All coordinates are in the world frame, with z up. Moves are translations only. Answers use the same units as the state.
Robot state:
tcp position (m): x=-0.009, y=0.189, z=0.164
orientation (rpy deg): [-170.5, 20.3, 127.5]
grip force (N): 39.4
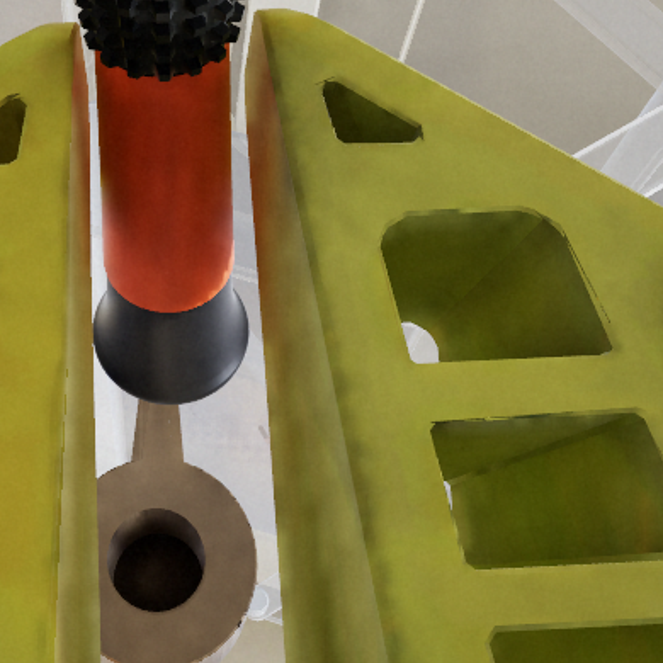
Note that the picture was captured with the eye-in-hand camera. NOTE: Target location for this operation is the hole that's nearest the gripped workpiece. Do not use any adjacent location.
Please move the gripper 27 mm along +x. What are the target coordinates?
x=0.018, y=0.189, z=0.164
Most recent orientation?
[-170.5, 20.3, 127.5]
